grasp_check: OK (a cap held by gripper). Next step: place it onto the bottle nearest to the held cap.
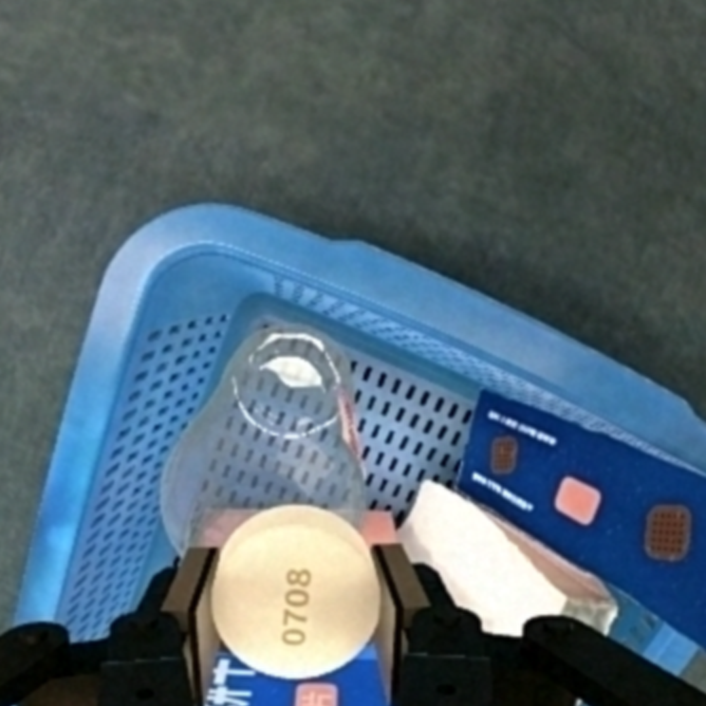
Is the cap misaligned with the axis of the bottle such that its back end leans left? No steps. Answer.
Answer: no

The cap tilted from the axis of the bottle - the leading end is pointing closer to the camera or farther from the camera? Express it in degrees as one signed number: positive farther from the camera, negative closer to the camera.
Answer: 8

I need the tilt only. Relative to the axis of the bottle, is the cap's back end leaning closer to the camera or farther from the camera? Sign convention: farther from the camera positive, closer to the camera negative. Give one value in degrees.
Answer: -8

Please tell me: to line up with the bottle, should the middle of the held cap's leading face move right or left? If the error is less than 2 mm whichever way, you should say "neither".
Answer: left

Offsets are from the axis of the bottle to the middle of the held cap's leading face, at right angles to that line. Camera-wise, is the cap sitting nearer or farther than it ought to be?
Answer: nearer

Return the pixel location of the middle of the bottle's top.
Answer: (247, 563)

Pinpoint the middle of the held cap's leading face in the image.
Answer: (295, 576)

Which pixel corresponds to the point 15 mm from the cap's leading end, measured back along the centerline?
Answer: (296, 605)

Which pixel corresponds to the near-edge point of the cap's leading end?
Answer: (309, 503)

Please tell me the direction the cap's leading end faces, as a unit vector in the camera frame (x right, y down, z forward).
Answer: [0.03, -0.23, 0.97]

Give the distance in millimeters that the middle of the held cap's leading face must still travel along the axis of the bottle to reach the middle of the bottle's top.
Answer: 5.2 mm

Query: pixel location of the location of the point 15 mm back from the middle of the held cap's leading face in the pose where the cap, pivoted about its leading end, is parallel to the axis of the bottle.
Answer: (291, 612)

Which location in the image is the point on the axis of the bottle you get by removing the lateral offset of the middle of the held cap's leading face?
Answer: (244, 574)

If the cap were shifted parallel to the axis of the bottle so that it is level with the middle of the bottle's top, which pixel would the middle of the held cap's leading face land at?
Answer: (296, 565)

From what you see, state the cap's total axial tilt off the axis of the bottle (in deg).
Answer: 8°
